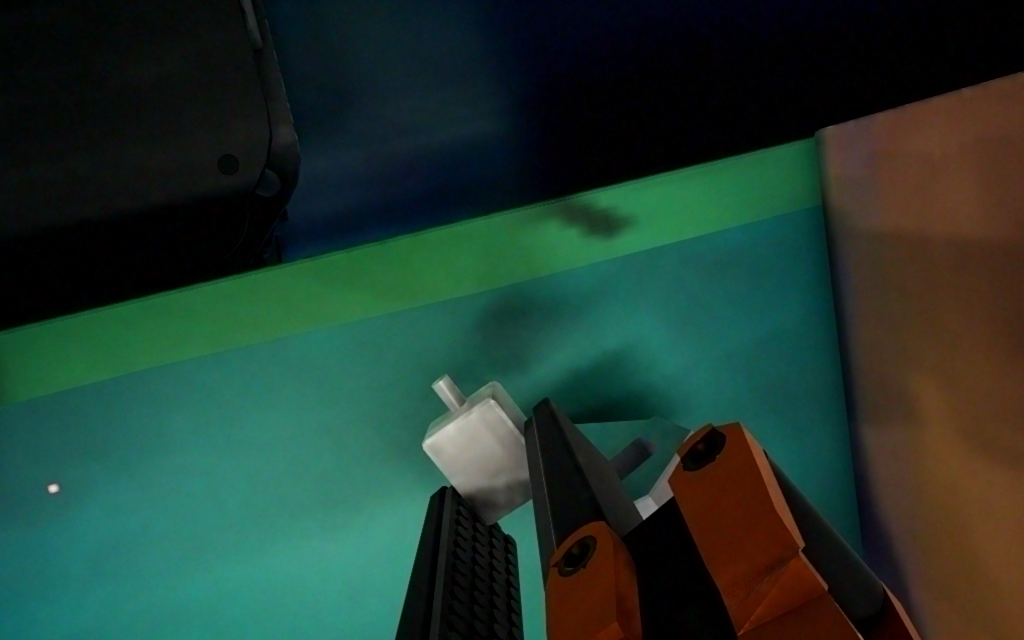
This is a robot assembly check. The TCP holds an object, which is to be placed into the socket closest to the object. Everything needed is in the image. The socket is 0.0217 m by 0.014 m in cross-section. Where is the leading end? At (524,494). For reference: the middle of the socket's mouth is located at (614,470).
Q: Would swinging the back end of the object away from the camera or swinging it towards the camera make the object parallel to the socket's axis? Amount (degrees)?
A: Away, 1 degree

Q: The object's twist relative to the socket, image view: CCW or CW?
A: CW

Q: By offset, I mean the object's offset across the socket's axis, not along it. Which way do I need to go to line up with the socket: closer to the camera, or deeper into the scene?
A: Deeper into the scene.

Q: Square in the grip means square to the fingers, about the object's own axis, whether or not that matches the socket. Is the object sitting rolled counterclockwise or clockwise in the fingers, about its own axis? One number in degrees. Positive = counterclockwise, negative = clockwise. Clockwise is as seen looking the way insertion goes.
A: -5

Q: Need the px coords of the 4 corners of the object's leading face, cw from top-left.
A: (491,504), (560,459), (560,483), (486,530)

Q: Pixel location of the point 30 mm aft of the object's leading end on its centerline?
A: (437,385)

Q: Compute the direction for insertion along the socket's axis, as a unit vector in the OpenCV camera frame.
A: [0.59, 0.79, 0.16]

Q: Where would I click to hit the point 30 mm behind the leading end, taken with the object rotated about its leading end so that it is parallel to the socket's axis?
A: (438,384)

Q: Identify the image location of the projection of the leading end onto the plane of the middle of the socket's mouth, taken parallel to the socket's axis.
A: (565,546)
